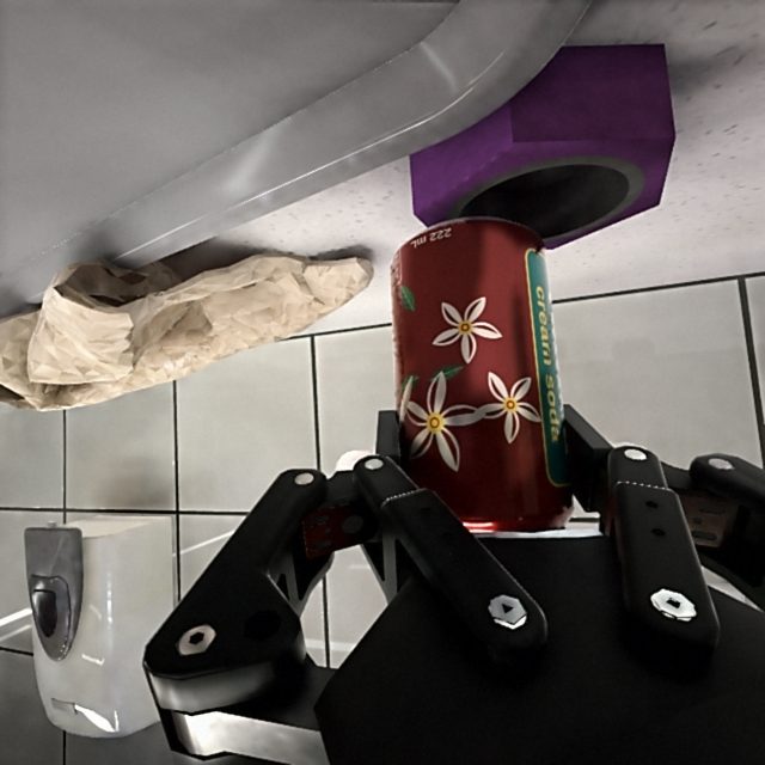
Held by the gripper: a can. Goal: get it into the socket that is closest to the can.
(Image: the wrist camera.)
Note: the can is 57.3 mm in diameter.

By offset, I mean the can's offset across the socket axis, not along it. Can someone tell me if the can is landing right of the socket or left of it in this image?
It's landing left of it.

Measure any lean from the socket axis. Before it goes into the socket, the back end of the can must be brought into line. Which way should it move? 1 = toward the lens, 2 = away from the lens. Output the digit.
2

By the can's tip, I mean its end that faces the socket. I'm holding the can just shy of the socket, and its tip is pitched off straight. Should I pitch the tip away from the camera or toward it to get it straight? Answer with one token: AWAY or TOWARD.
TOWARD
